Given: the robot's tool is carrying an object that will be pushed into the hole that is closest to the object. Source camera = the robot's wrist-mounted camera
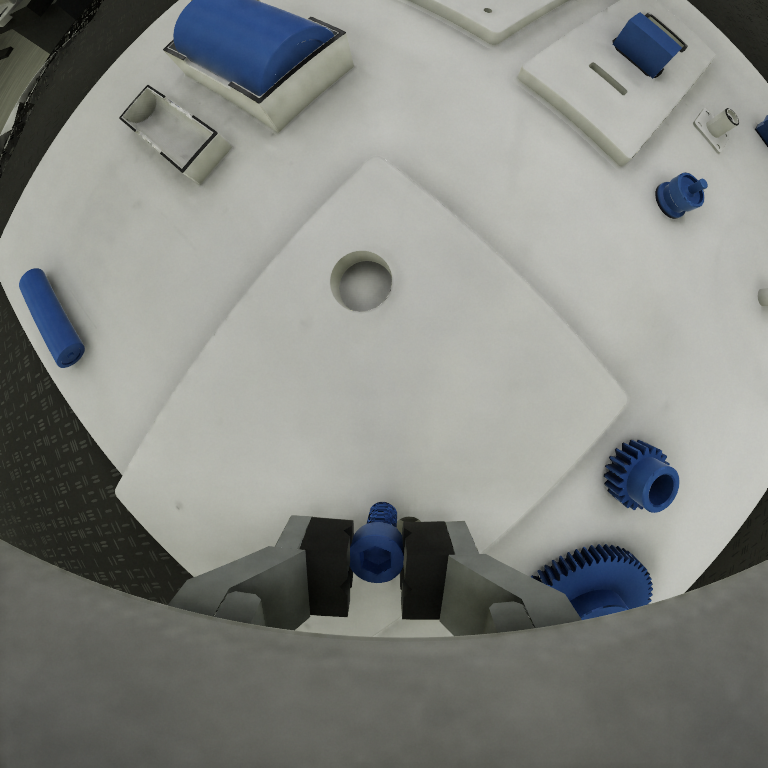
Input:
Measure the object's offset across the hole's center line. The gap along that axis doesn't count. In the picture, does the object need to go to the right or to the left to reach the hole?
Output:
It needs to go to the right.
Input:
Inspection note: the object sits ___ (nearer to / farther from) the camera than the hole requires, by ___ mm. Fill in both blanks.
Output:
Nearer to, 5.5 mm
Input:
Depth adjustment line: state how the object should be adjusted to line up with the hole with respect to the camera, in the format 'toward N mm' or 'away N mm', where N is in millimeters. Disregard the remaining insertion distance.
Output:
away 5.5 mm
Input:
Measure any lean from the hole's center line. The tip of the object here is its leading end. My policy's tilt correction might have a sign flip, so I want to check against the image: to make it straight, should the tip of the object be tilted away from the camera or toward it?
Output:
The tip should be tilted toward the camera.
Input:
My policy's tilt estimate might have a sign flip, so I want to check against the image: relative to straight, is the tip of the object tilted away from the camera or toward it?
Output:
The tip is tilted away from the camera.
